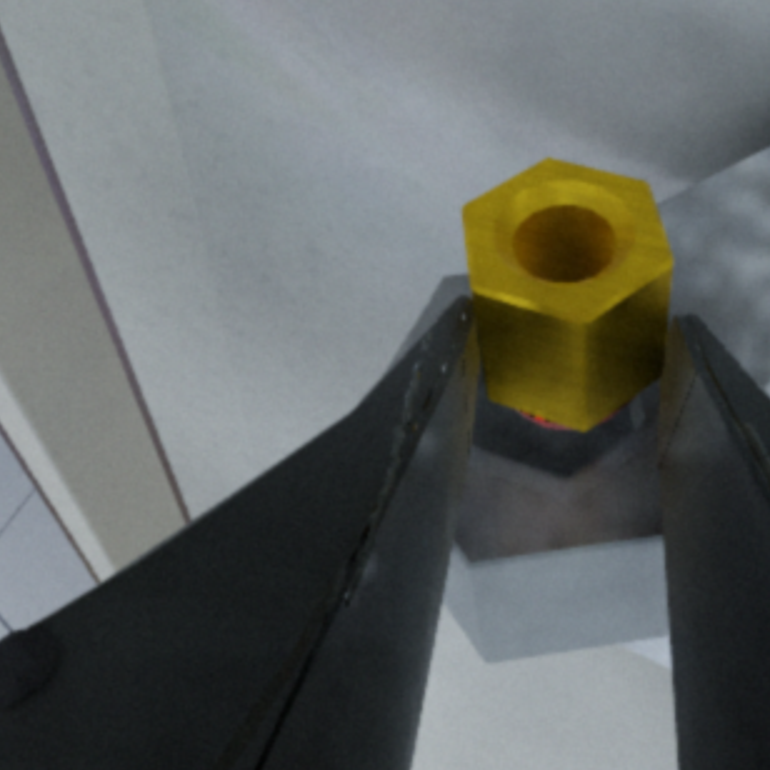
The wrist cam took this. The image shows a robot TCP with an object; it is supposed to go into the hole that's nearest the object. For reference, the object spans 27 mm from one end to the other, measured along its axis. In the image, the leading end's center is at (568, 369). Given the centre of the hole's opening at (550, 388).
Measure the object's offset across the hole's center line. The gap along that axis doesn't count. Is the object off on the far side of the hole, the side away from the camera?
No
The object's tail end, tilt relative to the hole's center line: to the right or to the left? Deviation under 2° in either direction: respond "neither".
neither
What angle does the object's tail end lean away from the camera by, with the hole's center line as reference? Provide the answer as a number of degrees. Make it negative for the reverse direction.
-1
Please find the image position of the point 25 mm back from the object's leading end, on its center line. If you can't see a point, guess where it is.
(564, 242)
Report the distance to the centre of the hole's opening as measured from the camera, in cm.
13.0 cm
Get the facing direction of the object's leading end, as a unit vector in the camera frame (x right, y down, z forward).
[0.05, 0.71, 0.71]
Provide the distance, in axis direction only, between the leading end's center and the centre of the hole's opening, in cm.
0.73 cm
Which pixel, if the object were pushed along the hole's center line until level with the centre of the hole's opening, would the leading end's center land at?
(568, 400)
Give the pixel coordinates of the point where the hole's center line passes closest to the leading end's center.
(549, 357)
